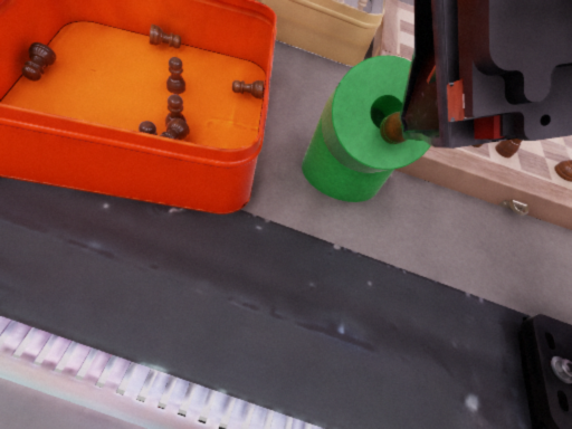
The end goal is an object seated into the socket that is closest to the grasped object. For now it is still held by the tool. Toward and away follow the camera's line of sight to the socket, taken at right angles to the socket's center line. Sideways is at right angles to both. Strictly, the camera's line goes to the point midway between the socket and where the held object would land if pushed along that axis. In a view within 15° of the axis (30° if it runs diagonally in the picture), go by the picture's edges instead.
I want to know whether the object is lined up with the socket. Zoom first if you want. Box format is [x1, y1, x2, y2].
[340, 70, 460, 190]
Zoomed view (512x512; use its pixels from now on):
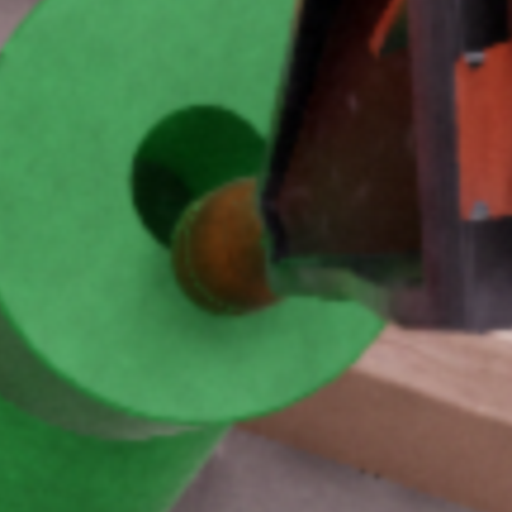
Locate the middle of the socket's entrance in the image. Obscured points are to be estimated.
(203, 181)
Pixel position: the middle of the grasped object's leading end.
(231, 254)
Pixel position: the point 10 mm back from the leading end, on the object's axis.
(259, 240)
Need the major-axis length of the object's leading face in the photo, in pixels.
130 px
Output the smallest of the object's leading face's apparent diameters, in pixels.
123 px
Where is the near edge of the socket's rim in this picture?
(138, 217)
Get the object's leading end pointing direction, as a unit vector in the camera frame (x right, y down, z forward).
[-0.07, -0.06, 1.00]
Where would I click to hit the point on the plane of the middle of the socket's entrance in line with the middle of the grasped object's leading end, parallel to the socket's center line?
(226, 256)
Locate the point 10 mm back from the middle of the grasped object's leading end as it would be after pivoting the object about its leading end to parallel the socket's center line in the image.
(259, 241)
